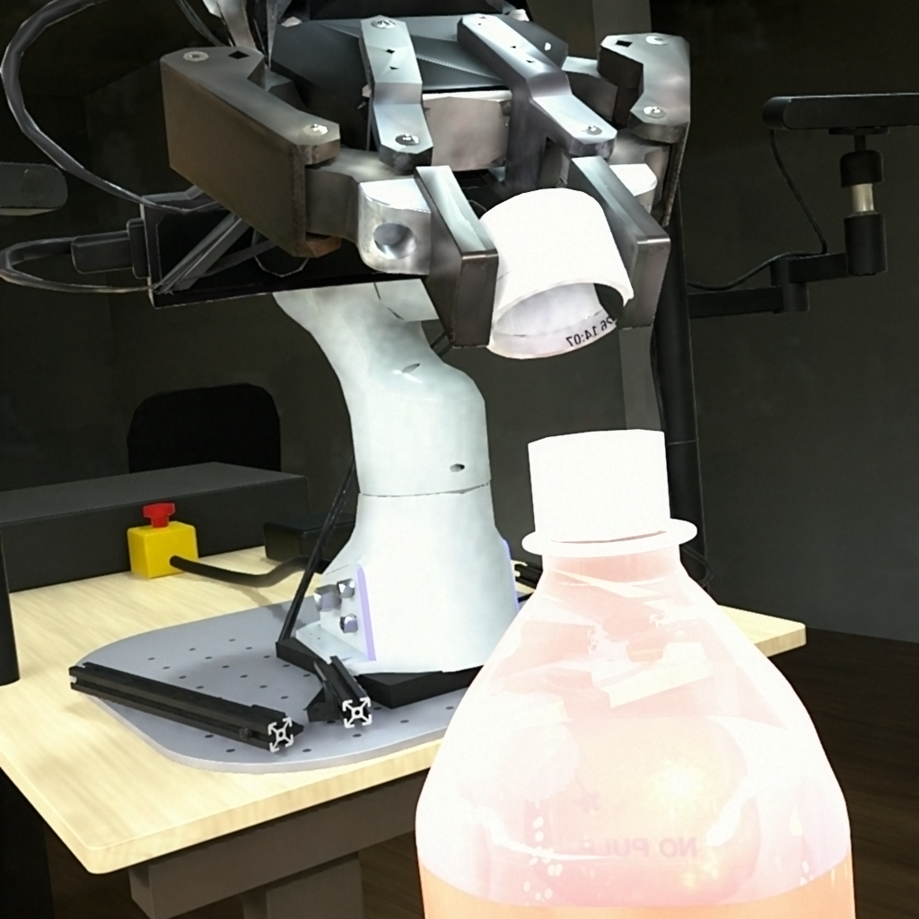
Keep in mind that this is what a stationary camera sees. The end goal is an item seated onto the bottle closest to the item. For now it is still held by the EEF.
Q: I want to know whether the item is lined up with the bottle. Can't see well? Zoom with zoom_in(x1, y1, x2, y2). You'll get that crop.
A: zoom_in(360, 130, 740, 510)
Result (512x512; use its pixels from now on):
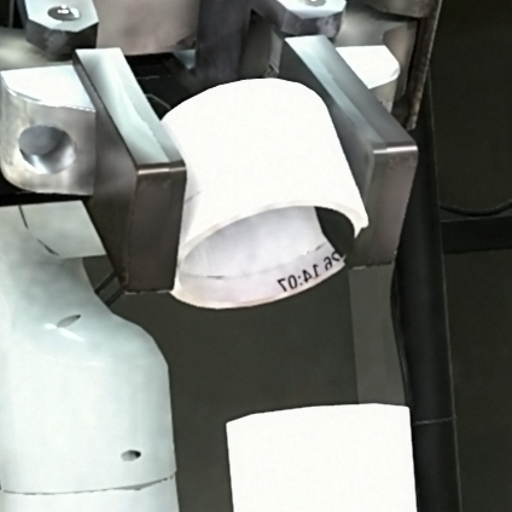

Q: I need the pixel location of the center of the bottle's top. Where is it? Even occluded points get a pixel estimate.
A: x=317, y=415

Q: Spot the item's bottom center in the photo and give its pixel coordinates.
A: x=266, y=257

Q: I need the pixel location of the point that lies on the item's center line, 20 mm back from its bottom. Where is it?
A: x=234, y=146

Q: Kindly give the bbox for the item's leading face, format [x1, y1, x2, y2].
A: [165, 199, 369, 309]

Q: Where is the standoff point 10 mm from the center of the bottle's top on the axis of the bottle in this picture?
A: x=311, y=345

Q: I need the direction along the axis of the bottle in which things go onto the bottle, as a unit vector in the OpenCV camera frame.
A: [0.09, 0.99, 0.10]

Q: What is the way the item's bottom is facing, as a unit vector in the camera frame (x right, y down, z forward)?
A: [0.22, 0.90, -0.37]

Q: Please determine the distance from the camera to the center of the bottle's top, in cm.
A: 22.6 cm

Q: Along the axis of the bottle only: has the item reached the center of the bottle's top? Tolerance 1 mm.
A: no

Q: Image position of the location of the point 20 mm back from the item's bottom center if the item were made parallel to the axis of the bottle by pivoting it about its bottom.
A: x=255, y=122

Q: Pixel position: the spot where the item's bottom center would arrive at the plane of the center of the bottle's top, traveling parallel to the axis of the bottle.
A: x=279, y=409

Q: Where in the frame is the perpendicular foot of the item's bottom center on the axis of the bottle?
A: x=304, y=253

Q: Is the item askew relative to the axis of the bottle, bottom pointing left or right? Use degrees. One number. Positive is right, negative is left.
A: 10

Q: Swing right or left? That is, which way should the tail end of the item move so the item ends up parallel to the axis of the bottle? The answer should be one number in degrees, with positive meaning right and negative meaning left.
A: 10

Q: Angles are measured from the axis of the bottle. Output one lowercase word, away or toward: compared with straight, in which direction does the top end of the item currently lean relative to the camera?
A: away

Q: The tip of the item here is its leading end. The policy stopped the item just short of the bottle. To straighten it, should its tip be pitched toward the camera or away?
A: Its tip should be pitched away from the camera.

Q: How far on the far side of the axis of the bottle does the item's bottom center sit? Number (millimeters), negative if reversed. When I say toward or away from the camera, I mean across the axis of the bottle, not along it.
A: 14.1

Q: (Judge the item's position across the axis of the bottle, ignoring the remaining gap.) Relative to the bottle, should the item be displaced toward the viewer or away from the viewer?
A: Toward the viewer

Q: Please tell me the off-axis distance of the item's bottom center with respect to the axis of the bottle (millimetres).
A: 15.1 mm
